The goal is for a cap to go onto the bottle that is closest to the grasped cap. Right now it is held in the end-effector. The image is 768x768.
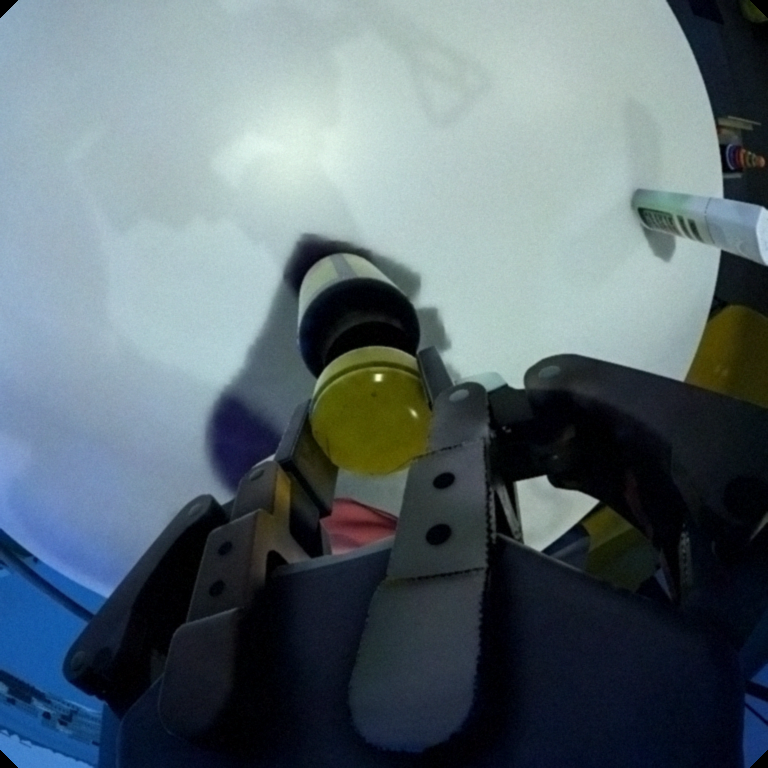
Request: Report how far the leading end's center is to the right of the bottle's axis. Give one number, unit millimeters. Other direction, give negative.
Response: -3.0

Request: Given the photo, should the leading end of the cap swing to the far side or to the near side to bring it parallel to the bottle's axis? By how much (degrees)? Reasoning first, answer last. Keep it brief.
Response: Leading end at [375, 402]
10 mm back along its center line: [376, 420]
If it were straight, that would be at [380, 418]
The difference has a component of 0.3 px to the far side
At about 2.7 px/mm, that's 0.3 / 2.7 = 0.1 mm
Its tail end leans asin(0.1 / 10) = 1° that way, so its leading end points to the near side
Answer: Far side, 1°

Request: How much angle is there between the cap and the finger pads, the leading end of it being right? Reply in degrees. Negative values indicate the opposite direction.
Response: 0

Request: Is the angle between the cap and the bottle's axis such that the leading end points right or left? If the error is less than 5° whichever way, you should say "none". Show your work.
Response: Leading end at [375, 402]
10 mm back along its center line: [376, 420]
If it were straight, that would be at [380, 418]
The difference has a component of 4.4 px left
At about 3.3 px/mm, that's 4.4 / 3.3 = 1.3 mm
Its tail end leans asin(1.3 / 10) = 7° that way, so its leading end points right
Answer: Right

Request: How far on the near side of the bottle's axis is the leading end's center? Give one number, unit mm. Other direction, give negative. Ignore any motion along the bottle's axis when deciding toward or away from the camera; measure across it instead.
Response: -8.4
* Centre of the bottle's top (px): [371, 366]
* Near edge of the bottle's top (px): [356, 324]
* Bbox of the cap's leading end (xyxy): [313, 346, 435, 448]
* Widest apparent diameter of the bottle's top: 95 px
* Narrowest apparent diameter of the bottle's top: 84 px
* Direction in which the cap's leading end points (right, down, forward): [-0.07, -0.51, 0.85]
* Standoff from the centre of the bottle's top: 8.2 mm
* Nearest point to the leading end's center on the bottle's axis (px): [376, 377]
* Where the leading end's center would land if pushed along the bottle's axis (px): [370, 390]
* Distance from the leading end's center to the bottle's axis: 8.9 mm
